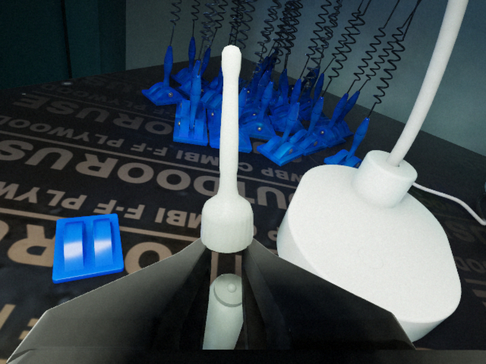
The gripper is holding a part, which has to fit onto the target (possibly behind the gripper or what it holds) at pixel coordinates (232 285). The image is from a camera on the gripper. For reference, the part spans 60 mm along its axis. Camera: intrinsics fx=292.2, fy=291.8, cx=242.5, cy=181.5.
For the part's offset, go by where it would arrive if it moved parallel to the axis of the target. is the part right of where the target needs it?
no
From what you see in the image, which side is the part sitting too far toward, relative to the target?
The left
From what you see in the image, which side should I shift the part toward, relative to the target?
The right
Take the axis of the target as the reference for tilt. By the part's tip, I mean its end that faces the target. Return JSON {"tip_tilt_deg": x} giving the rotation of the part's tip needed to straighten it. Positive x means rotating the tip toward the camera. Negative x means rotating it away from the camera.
{"tip_tilt_deg": -10}
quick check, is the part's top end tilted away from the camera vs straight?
yes
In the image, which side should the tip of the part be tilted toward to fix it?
Left
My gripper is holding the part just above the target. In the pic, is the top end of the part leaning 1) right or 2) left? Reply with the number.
2
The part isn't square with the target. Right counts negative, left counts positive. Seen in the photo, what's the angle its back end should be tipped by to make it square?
-13°
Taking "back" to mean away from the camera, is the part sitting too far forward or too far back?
too far back
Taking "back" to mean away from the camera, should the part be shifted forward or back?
forward
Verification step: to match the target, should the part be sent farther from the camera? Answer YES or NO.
NO
